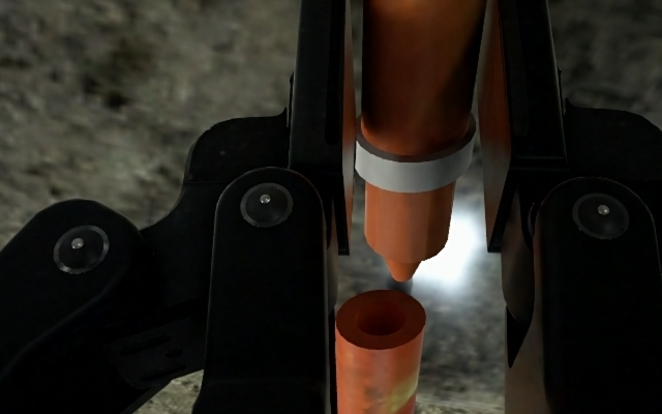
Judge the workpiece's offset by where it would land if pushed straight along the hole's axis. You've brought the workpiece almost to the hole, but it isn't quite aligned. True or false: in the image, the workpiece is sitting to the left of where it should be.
False

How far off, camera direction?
3 mm too close to the camera.

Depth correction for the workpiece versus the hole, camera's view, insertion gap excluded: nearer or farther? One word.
farther

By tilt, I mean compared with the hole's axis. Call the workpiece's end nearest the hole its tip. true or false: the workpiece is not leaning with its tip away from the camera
false

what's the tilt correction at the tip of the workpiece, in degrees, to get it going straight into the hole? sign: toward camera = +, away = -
+8.0°

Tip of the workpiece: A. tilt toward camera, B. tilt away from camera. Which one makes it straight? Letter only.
A
